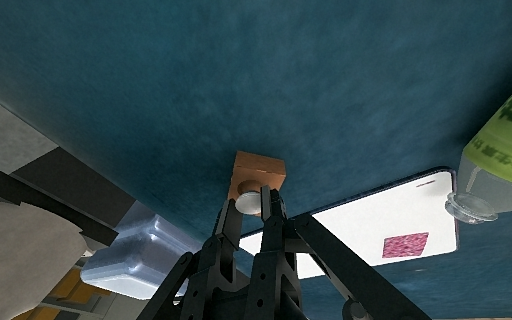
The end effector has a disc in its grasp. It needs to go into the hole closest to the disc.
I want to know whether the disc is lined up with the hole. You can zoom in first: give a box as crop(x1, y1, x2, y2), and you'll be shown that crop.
crop(210, 130, 310, 230)
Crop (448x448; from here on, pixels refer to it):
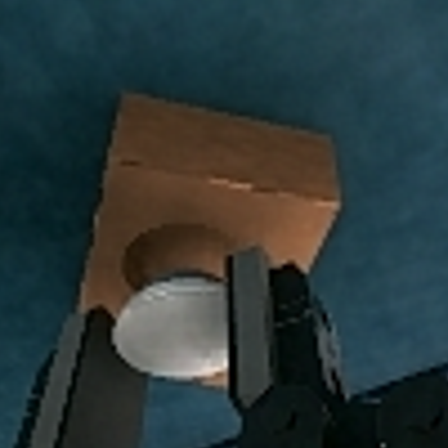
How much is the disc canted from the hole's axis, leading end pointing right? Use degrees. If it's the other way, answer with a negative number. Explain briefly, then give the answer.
Leading end at [184, 300]
10 mm back along its center line: [187, 342]
If it were straight, that would be at [181, 341]
The difference has a component of 6.3 px right
At about 5.2 px/mm, that's 6.3 / 5.2 = 1.2 mm
Its rear end leans asin(1.2 / 10) = 7° that way, so its leading end points left
So: -7
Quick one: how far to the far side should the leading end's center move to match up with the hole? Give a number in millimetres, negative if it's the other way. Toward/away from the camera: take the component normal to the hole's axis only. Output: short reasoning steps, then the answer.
Leading end at [184, 300], hole at [187, 270]
Gap along the axis ≈ 15.0 mm
Pushed straight in, it lands at [189, 245]
Its miss has a component of 24.9 px to the near side
Scale that way ≈ 3.04 px/mm
Offset = 24.9 / 3.04 = 8.2 mm
So: +8.2
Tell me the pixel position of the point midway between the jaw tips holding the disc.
[183, 335]
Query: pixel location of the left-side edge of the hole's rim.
[121, 265]
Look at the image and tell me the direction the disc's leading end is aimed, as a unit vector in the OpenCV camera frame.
[-0.08, -0.64, 0.76]
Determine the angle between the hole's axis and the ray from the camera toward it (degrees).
49°
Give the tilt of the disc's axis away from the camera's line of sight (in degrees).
53°
